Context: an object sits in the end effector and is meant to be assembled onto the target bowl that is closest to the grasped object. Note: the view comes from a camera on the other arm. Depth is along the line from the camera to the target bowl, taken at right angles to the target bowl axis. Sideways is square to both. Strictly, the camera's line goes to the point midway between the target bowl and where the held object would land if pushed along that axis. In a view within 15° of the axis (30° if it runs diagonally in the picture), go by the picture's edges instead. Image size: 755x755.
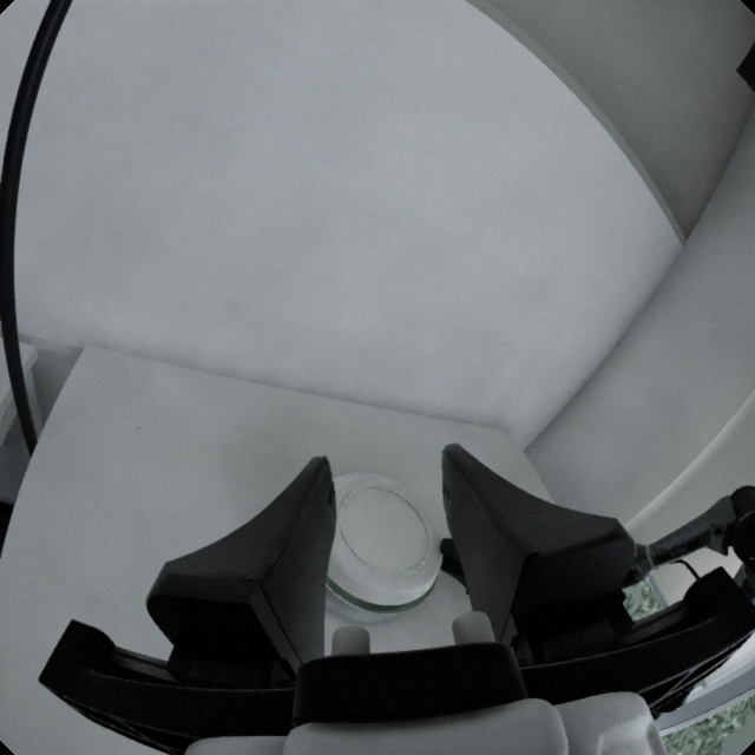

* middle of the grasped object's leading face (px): (377, 535)
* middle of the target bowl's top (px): (377, 546)
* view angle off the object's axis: 41°
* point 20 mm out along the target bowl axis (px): (385, 539)
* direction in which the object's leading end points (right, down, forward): [-0.47, 0.74, 0.49]
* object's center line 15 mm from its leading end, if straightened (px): (383, 530)
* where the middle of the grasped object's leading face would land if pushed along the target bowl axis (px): (371, 541)

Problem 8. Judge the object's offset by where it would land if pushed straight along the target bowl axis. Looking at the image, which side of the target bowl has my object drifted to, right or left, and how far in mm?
Left, 9 mm

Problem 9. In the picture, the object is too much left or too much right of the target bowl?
Too much left
